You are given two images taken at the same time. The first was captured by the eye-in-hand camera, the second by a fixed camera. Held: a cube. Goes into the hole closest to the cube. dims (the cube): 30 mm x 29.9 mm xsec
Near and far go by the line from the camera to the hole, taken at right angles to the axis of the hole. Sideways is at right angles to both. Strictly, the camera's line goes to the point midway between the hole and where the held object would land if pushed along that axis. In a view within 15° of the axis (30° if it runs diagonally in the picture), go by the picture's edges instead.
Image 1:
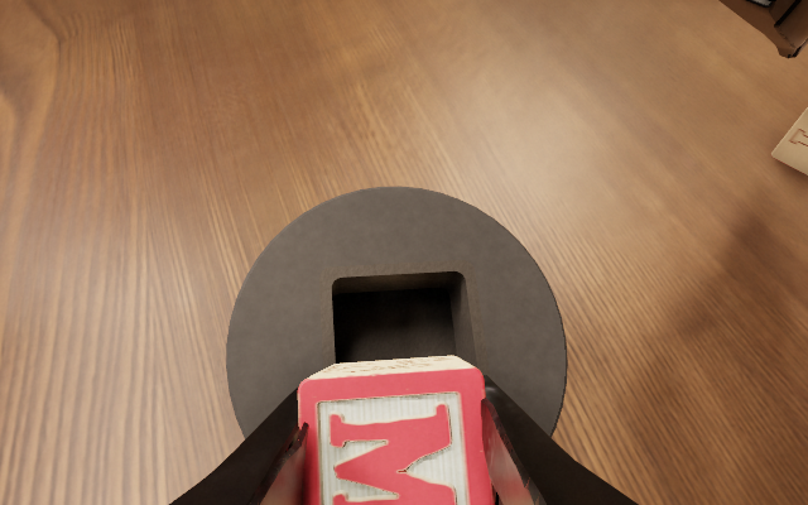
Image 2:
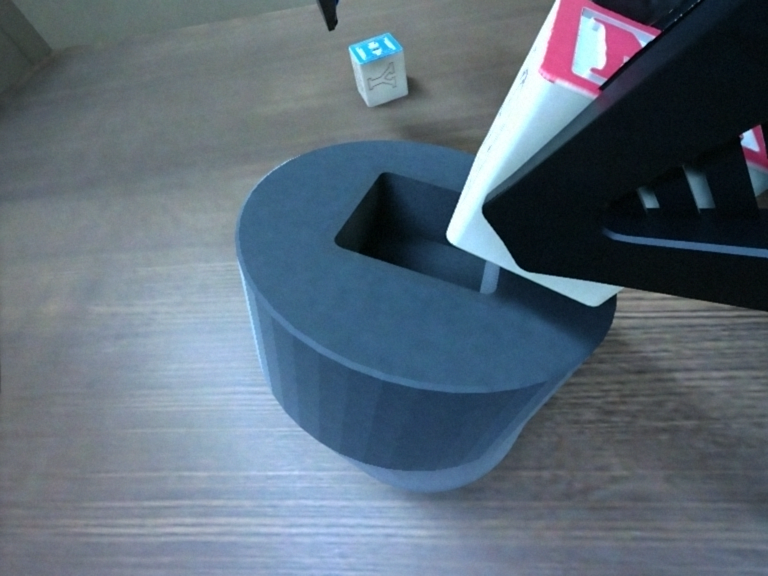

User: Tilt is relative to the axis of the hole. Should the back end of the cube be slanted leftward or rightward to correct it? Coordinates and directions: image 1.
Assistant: It should be slanted rightward.

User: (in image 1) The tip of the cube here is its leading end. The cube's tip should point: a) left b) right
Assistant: a

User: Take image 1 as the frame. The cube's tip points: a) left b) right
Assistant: b

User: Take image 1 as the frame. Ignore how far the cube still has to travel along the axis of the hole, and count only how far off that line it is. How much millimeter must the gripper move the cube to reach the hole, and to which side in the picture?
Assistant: 3.2 mm to the right

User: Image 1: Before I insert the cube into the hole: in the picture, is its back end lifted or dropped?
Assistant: Dropped

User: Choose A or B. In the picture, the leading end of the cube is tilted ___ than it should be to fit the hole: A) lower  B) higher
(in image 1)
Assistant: B

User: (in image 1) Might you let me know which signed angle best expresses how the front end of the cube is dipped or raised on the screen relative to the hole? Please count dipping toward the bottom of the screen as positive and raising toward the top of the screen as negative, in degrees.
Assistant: -9°

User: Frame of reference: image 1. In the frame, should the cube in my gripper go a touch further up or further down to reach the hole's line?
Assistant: up

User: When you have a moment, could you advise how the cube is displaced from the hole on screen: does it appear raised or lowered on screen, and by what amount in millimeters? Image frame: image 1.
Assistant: Lowered, 20.3 mm

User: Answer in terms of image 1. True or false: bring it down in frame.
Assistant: False
